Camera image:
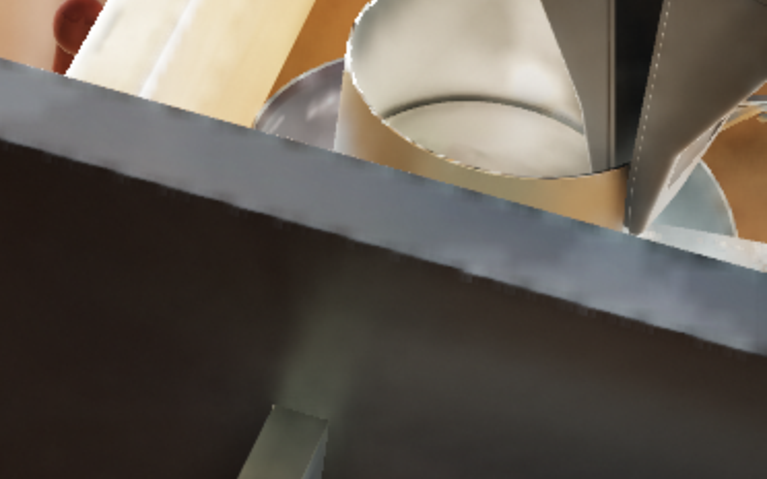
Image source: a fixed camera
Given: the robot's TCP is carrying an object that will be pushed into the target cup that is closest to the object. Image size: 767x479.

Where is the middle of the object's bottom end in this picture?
(487, 198)
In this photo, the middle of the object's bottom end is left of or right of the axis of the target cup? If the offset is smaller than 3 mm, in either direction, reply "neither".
neither
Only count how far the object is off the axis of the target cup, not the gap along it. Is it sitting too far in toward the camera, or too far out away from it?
Too far in toward the camera
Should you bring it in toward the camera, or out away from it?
Out away from it
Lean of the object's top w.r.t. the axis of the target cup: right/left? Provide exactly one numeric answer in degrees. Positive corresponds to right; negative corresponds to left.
-1
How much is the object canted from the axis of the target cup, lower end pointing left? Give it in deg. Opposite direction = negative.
-1
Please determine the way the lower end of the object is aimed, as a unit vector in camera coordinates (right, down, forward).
[-0.10, 0.73, 0.68]
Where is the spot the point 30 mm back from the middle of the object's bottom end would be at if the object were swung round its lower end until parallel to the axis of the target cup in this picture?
(519, 55)
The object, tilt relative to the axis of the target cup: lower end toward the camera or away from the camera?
away
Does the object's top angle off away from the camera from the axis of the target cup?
no
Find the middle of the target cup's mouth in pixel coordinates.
(489, 199)
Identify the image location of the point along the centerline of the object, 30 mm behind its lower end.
(513, 63)
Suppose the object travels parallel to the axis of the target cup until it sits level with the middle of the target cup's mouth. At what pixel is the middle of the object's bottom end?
(480, 225)
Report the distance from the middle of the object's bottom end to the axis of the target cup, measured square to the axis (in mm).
7.6 mm
